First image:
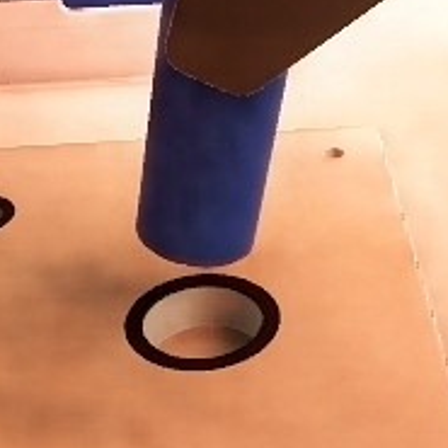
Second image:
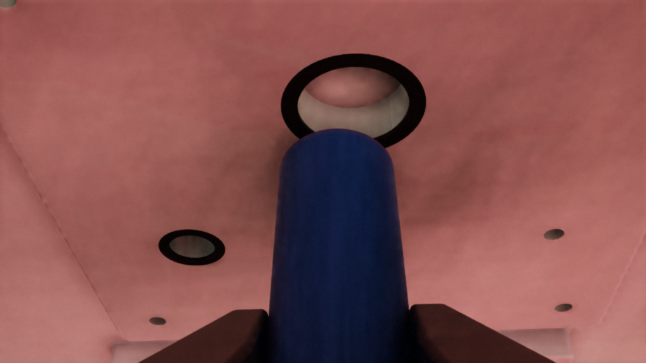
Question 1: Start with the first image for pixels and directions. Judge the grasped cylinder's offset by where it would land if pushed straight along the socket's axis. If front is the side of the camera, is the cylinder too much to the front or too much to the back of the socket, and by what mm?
Too much to the back, 3 mm.

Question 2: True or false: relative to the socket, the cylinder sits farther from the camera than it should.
True

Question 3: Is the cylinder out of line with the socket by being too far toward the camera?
No

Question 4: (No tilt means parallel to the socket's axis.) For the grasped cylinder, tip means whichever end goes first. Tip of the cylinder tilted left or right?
Left

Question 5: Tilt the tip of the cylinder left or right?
Right

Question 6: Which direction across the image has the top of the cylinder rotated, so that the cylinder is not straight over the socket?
Right
